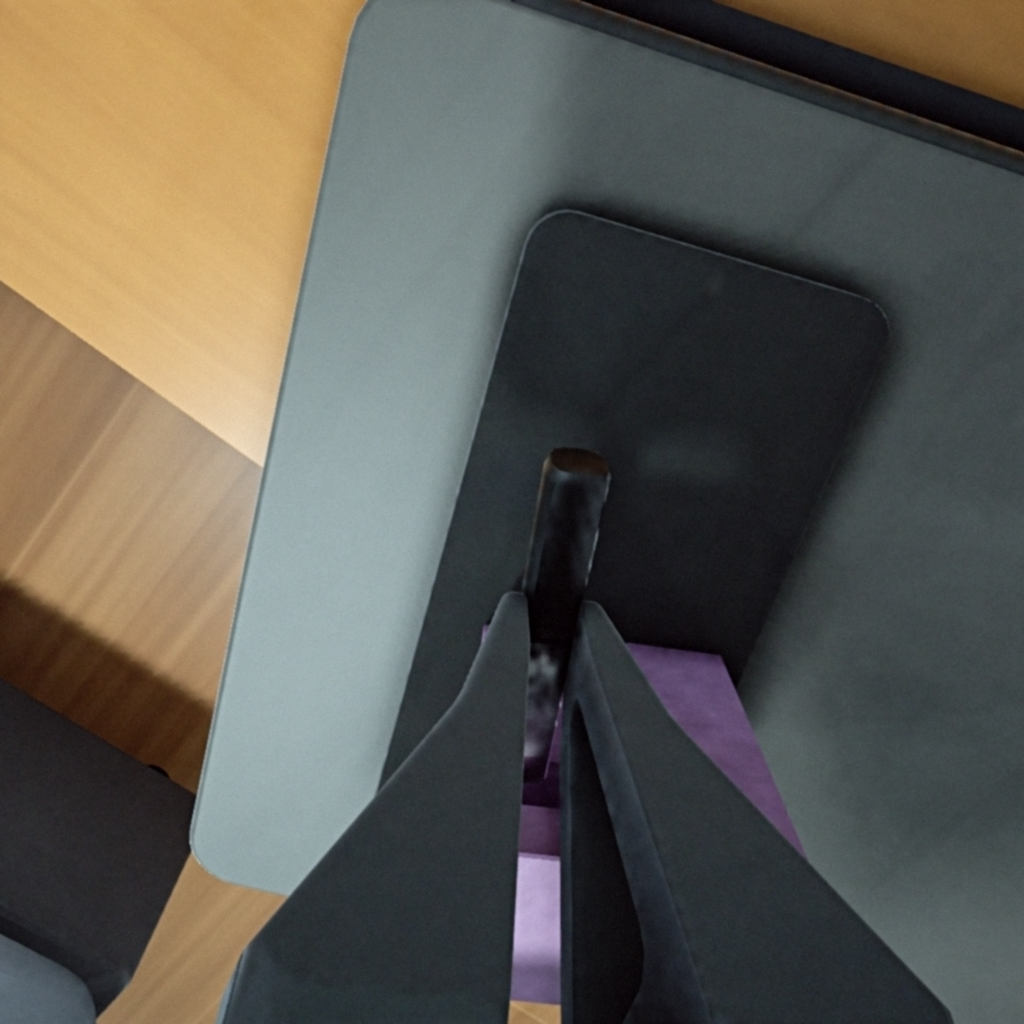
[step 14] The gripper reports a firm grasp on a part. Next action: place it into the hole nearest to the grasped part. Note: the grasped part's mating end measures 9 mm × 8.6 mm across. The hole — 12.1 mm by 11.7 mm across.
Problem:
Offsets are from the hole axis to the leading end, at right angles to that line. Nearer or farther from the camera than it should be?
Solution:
farther

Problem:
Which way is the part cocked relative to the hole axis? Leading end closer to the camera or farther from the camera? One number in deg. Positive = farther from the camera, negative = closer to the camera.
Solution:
9

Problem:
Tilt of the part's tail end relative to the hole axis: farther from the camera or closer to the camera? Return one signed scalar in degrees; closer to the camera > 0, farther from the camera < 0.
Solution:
9

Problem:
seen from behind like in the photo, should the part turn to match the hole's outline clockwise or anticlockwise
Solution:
clockwise

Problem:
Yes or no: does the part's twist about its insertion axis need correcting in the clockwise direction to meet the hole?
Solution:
Yes

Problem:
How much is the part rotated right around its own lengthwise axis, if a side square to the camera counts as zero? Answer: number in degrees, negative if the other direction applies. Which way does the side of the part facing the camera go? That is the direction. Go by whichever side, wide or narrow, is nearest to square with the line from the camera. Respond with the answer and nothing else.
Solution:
14

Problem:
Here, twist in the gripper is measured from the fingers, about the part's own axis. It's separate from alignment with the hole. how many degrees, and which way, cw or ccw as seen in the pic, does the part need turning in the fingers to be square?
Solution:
6° cw

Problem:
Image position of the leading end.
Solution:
(519, 766)

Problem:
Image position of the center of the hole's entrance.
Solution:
(537, 782)

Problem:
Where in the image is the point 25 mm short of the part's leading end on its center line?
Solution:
(540, 657)

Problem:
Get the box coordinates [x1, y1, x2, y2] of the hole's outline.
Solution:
[504, 758, 572, 808]

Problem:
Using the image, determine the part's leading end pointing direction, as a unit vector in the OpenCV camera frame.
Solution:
[-0.13, 0.85, 0.51]

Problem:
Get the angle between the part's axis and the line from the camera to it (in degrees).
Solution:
43

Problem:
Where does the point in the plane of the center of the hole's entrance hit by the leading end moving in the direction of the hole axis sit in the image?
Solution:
(518, 772)
